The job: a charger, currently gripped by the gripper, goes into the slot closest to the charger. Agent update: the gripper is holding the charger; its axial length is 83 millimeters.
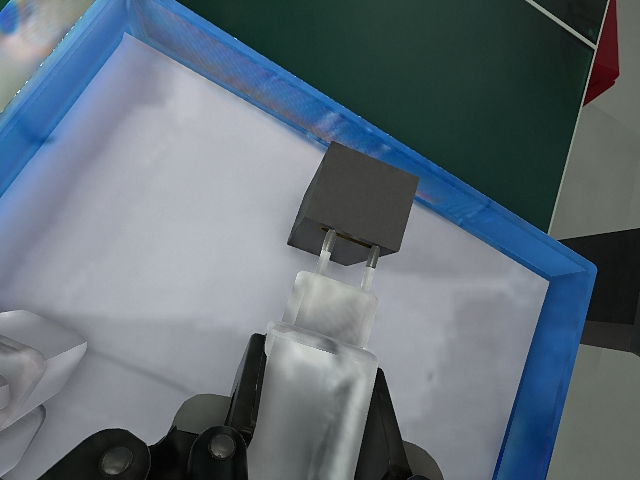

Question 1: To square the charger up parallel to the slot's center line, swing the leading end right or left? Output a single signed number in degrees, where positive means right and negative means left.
0.9
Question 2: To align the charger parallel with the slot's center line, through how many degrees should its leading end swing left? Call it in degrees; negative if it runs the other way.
-0.9
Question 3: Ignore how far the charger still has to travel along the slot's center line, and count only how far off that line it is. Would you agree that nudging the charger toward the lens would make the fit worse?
Yes
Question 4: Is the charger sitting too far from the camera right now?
No
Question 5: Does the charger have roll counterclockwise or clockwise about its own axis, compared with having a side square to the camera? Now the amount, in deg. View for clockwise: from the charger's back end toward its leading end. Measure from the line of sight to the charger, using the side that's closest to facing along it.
Clockwise, 13.1°
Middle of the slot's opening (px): (348, 238)
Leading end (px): (355, 237)
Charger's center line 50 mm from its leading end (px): (316, 368)
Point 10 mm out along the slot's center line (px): (341, 261)
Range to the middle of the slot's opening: 13.1 cm
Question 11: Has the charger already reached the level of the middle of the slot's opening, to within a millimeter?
Yes
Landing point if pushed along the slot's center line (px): (355, 236)
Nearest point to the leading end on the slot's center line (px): (347, 239)
